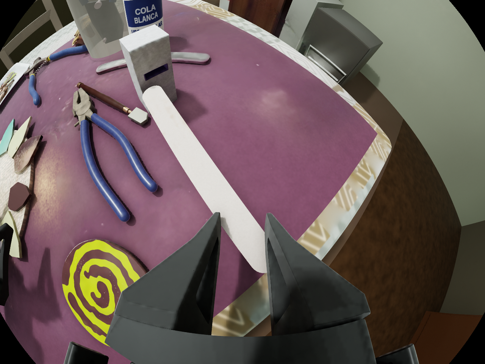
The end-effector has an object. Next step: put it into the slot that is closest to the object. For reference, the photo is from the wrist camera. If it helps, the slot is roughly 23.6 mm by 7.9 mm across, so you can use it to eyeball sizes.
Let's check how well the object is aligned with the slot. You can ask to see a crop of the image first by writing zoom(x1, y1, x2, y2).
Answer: zoom(90, 40, 200, 150)
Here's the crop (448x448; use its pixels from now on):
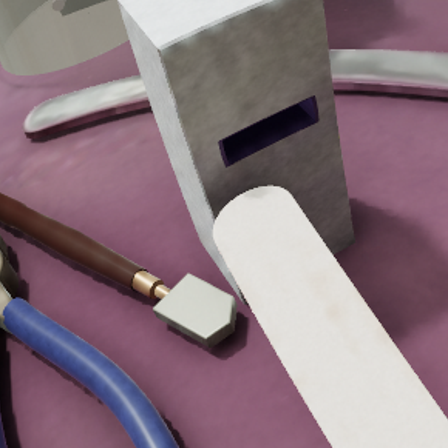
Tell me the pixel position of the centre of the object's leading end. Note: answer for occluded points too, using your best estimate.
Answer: (241, 200)
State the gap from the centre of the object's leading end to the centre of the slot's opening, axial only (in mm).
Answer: 11.6
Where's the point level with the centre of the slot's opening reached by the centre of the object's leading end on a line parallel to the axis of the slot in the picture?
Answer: (222, 175)
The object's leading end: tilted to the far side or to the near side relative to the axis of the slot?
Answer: far side
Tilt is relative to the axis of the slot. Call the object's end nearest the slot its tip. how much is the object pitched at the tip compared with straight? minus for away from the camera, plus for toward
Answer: -3°
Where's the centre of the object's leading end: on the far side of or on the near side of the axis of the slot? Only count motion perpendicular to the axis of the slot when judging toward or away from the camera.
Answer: far side
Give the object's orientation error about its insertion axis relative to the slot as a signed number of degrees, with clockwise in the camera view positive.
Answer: -8°
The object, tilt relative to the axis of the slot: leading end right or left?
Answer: right
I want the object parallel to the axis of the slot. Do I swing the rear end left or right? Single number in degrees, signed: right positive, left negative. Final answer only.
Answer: 4
